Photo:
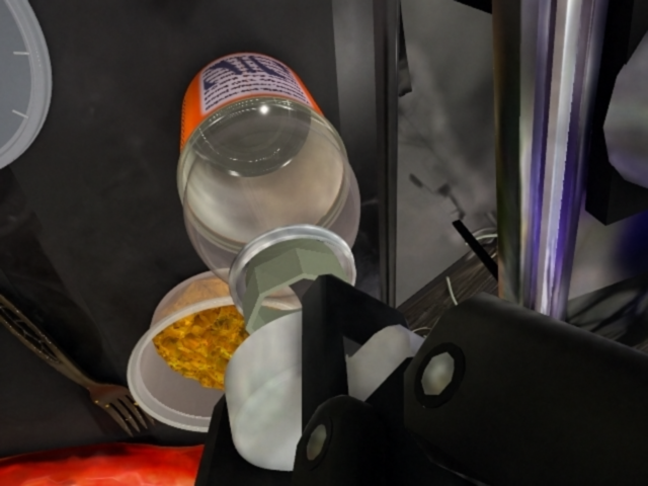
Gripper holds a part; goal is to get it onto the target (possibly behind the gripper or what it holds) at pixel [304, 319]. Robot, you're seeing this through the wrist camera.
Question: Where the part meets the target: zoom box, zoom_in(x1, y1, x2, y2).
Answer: zoom_in(140, 176, 450, 486)
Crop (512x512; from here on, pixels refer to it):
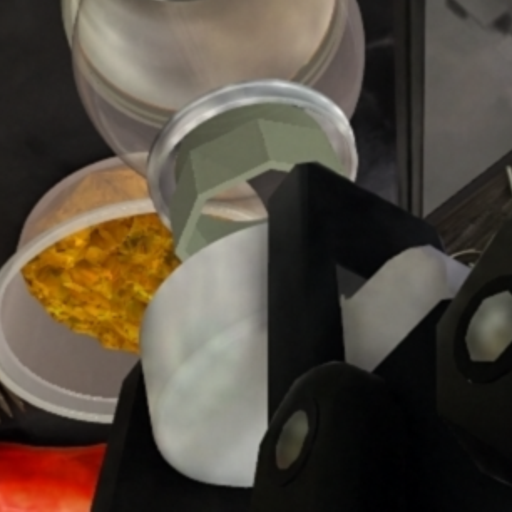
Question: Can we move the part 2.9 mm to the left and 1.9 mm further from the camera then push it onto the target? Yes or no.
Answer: No. That move goes the wrong way. Swing the part's rear end 4° to the left, pivoting on its leading end. Shift the part 2.9 mm to the right and 1.9 mm further from the camera. Then slide it straight on.
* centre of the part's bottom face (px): (272, 315)
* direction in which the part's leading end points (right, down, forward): [-0.30, -0.56, 0.77]
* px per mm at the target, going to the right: 6.7
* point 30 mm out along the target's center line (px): (322, 415)
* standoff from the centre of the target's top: 15.5 mm
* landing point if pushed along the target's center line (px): (251, 232)
